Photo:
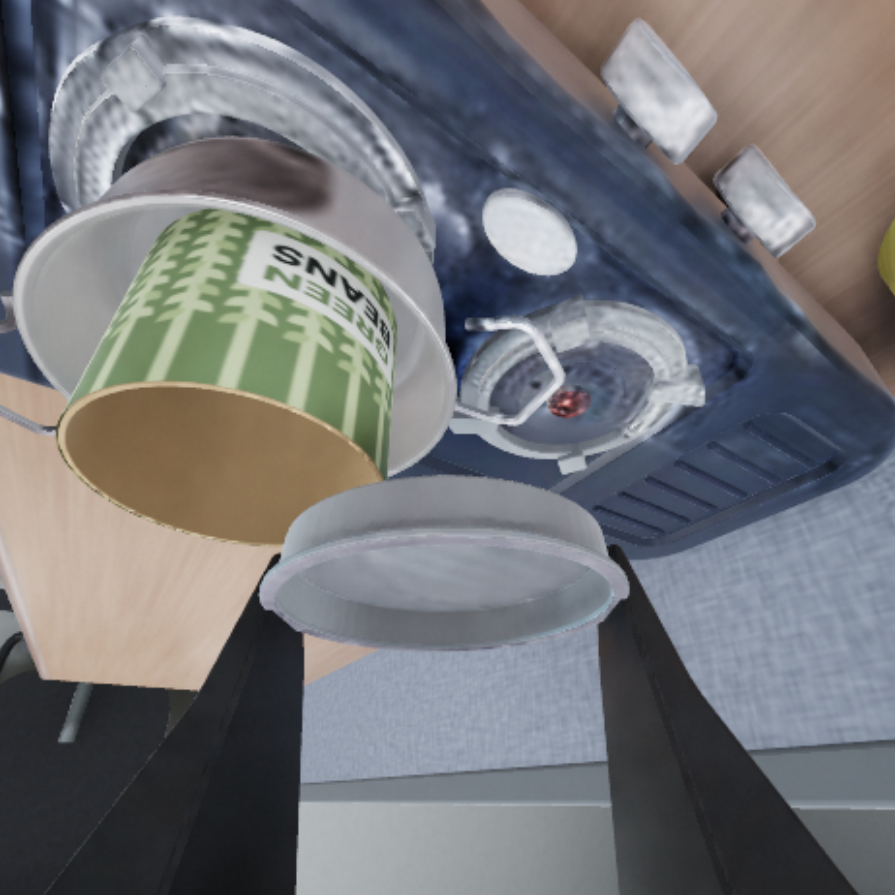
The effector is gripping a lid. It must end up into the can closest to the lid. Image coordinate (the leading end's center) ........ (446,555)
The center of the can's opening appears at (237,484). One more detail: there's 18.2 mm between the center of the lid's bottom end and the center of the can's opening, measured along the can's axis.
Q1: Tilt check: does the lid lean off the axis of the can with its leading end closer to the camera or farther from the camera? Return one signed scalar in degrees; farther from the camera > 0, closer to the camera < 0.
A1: -1
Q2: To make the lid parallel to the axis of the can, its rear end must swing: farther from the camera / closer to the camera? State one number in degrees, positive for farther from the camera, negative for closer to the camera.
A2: -1
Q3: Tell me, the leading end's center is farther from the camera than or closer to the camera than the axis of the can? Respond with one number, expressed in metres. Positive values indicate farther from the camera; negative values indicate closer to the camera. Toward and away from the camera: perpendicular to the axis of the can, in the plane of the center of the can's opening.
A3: -0.0147
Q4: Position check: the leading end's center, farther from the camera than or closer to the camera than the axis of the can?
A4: Closer
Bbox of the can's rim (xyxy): [65, 386, 379, 544]
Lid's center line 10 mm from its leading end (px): (447,606)
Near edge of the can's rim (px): (219,390)
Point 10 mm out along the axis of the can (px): (225,526)
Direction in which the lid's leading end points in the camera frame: [-0.03, -0.85, 0.52]
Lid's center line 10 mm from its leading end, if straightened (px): (446,606)
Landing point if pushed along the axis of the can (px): (447,475)
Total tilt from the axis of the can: 1 degree
